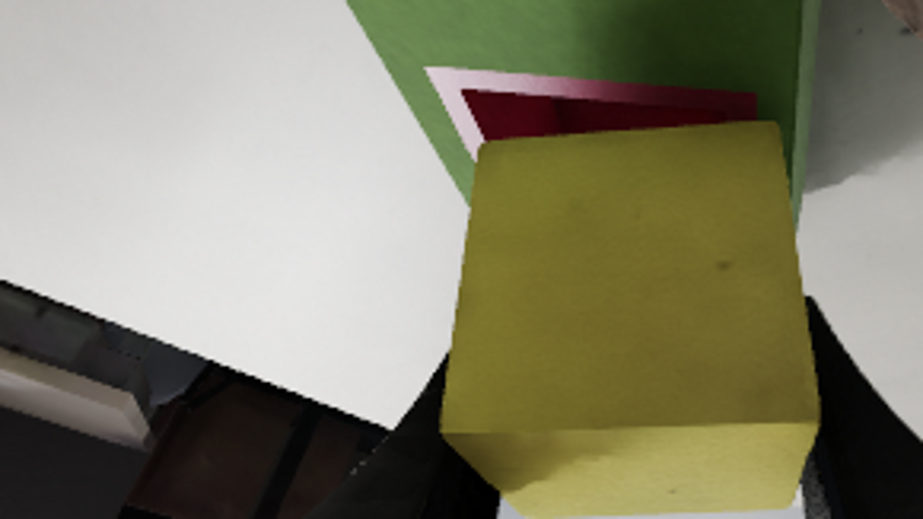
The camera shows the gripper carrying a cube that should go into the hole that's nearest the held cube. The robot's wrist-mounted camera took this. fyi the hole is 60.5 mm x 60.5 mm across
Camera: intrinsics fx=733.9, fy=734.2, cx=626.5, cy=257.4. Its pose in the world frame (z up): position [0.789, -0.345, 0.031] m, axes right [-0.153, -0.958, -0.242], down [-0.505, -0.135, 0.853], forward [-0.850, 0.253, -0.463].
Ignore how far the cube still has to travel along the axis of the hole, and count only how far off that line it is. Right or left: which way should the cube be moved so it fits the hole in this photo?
left
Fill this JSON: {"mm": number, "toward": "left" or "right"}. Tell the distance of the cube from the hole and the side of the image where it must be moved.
{"mm": 9.0, "toward": "left"}
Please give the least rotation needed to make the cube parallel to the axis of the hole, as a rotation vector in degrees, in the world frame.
[-15, -1, 0]
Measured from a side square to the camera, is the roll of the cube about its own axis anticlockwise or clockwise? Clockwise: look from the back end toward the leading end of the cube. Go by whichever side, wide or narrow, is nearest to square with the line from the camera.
anticlockwise
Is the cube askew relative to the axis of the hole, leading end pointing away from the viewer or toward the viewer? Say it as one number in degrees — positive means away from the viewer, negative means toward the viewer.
6
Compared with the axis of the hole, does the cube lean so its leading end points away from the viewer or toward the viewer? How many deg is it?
6° away
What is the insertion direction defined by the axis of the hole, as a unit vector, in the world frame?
[0.00, 0.00, -1.00]
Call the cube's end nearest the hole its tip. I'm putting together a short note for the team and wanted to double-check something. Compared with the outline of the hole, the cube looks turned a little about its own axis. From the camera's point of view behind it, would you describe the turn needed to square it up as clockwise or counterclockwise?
Counterclockwise
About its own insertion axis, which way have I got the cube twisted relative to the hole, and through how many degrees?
Clockwise, through 2 degrees.
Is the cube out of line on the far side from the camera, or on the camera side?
On the camera side, 8.0 mm.
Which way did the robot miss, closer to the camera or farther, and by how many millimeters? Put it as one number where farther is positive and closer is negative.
-8.0 mm
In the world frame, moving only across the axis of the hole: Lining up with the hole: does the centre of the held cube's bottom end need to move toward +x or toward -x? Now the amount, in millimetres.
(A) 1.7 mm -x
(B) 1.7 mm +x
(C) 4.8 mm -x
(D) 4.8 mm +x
C
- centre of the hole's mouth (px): [609, 182]
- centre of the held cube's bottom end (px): [638, 216]
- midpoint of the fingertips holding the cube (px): [642, 346]
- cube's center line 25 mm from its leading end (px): [640, 312]
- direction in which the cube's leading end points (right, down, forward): [0.00, -0.85, 0.53]
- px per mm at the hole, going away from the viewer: 2.2
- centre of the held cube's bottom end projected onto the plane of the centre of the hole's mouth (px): [650, 176]
